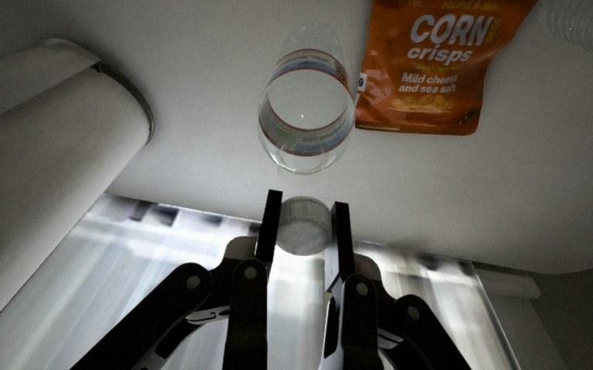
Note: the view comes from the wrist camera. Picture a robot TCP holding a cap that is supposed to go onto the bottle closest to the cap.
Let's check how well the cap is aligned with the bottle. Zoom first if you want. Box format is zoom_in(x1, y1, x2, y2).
zoom_in(200, 50, 400, 250)
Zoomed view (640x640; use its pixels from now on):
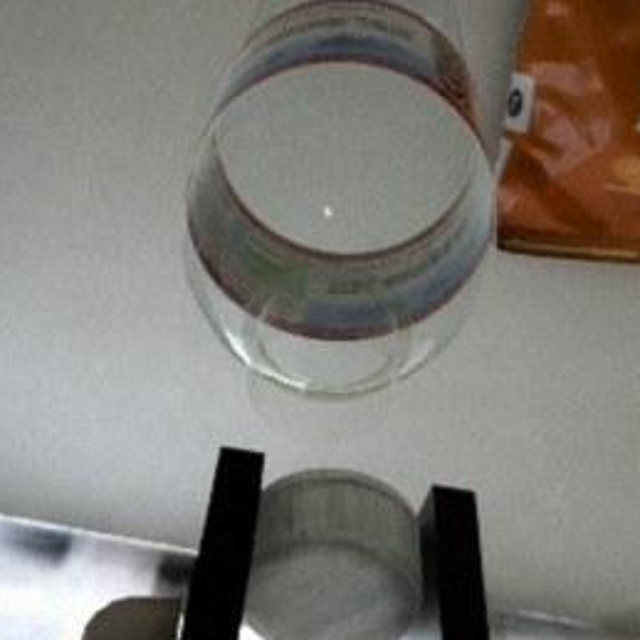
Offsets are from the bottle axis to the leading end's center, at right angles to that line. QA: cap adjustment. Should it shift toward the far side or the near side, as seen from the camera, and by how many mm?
Near side, 15.5 mm
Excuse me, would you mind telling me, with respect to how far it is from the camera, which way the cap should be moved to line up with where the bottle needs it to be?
Nearer the camera
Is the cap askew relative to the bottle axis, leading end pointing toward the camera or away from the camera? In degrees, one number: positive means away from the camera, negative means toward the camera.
6
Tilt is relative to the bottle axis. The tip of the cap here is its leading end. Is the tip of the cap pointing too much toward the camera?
No
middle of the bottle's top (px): [326, 340]
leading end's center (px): [331, 535]
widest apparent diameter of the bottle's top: 171 px
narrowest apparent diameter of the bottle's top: 136 px
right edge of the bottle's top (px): [412, 346]
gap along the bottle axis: 30.6 mm
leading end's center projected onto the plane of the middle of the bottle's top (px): [340, 407]
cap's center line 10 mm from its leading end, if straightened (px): [327, 587]
